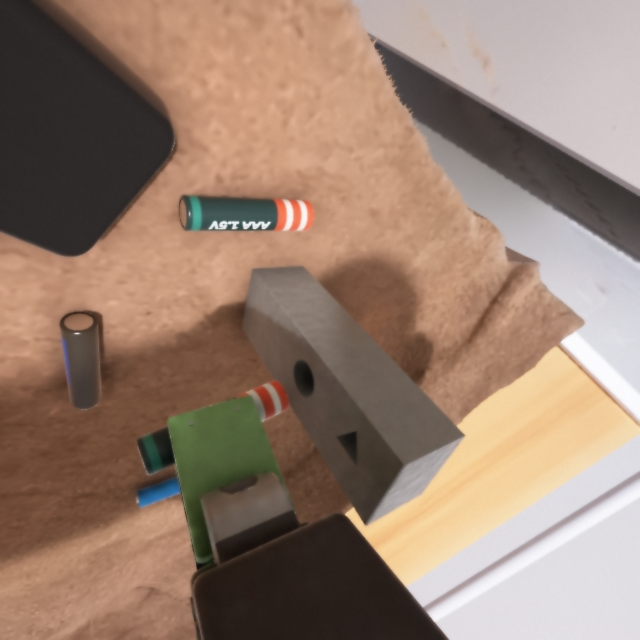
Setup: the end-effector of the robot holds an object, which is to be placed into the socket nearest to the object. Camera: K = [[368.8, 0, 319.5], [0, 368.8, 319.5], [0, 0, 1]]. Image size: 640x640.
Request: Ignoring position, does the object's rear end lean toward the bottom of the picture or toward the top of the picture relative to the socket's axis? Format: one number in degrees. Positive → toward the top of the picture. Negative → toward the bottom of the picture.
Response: -9
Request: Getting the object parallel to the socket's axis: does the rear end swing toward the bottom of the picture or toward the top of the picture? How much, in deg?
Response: up, 9 degrees
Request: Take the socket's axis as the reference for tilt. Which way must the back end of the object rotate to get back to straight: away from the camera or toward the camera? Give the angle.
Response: Toward the camera, 4°
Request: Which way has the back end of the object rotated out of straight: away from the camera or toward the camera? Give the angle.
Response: Away from the camera, 4°
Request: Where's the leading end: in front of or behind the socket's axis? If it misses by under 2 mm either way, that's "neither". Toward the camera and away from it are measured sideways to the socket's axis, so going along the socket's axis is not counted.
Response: behind
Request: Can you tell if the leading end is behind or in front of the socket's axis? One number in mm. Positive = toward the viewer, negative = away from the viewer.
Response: -3.2
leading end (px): (283,393)
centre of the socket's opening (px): (303,378)
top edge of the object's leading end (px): (278,379)
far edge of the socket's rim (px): (294,381)
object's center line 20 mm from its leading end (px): (226,419)
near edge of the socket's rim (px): (313,375)
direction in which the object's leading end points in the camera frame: [0.81, -0.28, 0.52]
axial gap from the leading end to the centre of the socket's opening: 6.7 mm
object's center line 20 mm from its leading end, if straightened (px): (225,409)
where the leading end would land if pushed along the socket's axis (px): (301,388)
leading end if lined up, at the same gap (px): (285,383)
